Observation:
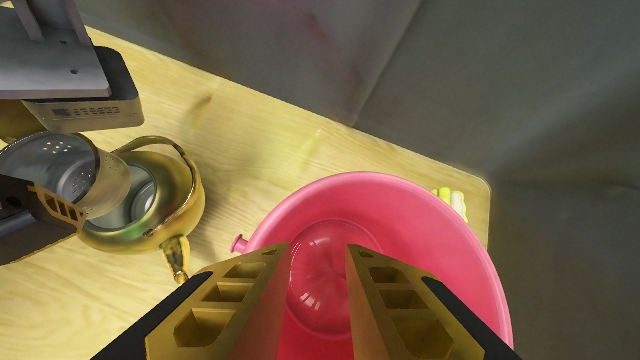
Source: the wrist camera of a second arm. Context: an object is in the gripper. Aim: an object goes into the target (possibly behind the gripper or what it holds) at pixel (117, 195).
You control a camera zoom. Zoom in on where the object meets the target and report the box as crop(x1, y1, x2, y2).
crop(0, 90, 180, 270)
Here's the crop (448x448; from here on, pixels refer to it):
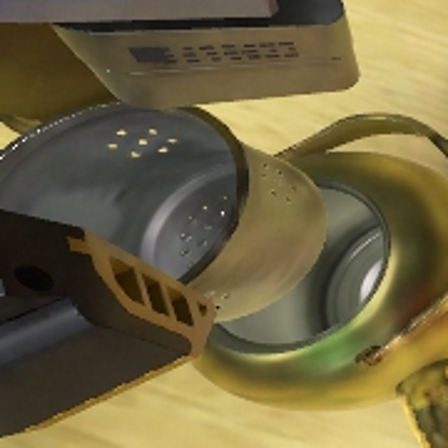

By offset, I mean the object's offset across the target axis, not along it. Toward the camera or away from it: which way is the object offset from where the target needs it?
Toward

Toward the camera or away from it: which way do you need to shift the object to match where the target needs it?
Away

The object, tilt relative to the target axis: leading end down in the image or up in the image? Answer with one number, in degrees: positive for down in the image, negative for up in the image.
0

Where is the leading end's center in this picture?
(240, 238)

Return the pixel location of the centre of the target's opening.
(291, 261)

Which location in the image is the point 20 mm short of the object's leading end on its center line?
(185, 224)

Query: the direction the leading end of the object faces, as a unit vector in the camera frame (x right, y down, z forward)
[-0.12, 0.27, 0.96]

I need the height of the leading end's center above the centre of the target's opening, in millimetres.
31.1
